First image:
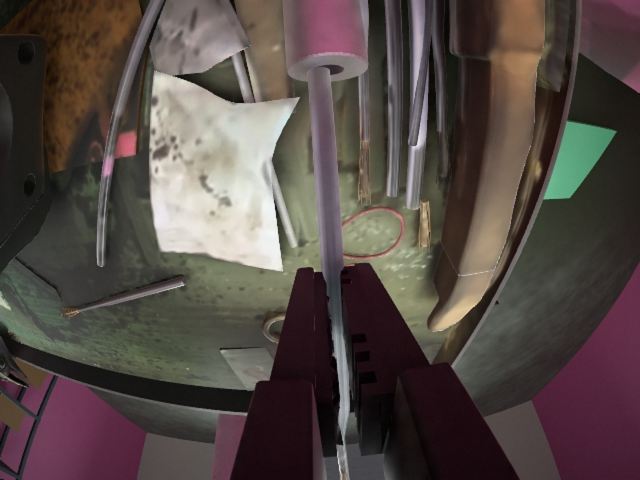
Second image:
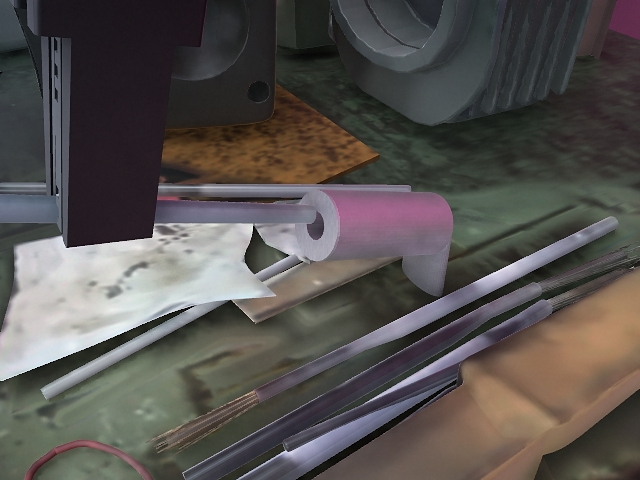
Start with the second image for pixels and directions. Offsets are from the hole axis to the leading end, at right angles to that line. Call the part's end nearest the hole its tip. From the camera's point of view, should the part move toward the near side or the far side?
Toward the near side.
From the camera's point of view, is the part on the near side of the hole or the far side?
The far side.
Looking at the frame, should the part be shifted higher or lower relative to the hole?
Lower
